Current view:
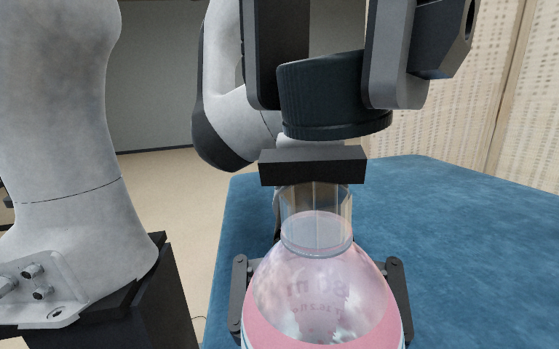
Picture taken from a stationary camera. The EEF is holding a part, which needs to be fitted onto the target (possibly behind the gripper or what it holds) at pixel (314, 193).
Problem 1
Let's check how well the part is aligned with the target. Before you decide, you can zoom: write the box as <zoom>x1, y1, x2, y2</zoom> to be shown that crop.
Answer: <zoom>220, 0, 480, 260</zoom>
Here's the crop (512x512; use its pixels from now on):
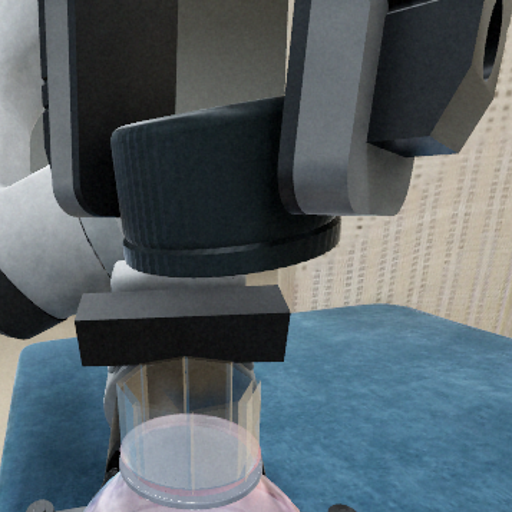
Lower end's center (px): (226, 246)
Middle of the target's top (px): (187, 380)
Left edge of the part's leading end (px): (126, 257)
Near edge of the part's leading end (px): (233, 276)
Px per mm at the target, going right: 5.6
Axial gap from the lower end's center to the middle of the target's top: 24.3 mm
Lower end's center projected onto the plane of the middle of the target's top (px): (226, 391)

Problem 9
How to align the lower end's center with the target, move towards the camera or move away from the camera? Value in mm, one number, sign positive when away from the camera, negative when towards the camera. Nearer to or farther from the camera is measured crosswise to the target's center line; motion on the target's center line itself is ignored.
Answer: 4.2

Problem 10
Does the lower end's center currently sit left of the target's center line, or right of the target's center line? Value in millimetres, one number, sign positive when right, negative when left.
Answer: 6.6

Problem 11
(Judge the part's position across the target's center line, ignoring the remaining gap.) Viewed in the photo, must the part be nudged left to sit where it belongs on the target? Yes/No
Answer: Yes

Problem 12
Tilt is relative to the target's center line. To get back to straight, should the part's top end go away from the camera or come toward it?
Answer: Away

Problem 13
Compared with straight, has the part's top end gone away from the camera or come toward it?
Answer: Toward

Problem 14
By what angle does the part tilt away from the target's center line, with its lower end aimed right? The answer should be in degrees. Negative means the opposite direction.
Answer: 3
